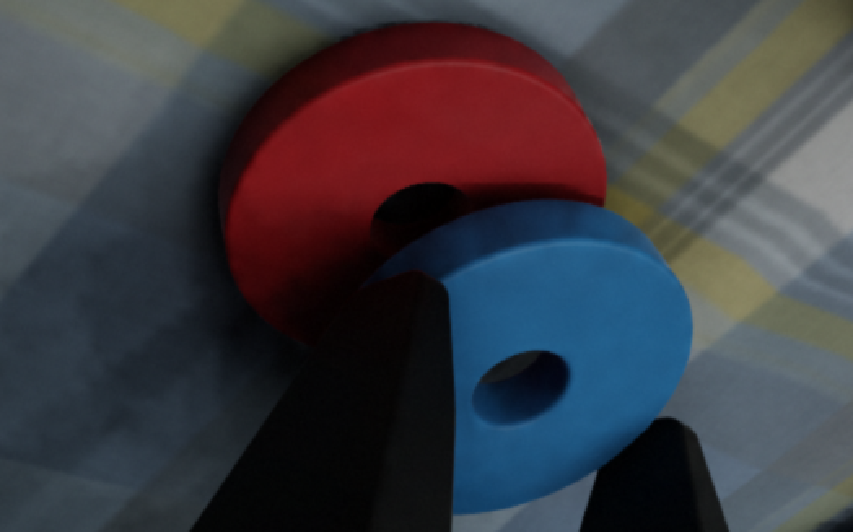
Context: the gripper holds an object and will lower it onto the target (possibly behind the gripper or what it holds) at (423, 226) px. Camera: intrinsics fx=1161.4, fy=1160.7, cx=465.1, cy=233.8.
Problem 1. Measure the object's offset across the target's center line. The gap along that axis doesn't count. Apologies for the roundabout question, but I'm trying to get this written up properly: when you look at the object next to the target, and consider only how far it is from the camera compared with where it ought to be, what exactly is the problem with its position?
It's too far from the camera
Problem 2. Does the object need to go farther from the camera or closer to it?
Closer to the camera, by 17.9 mm.
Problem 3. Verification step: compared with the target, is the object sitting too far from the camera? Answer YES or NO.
YES
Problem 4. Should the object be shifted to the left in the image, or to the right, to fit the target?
It should be shifted to the left.
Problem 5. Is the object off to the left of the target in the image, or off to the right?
It's off to the right.
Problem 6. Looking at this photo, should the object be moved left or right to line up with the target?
It should be moved left.
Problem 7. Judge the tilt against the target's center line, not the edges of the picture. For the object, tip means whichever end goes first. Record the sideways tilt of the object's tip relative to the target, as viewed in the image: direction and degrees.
Left, 5°
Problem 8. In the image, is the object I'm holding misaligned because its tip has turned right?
No
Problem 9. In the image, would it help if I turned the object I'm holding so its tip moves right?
Yes
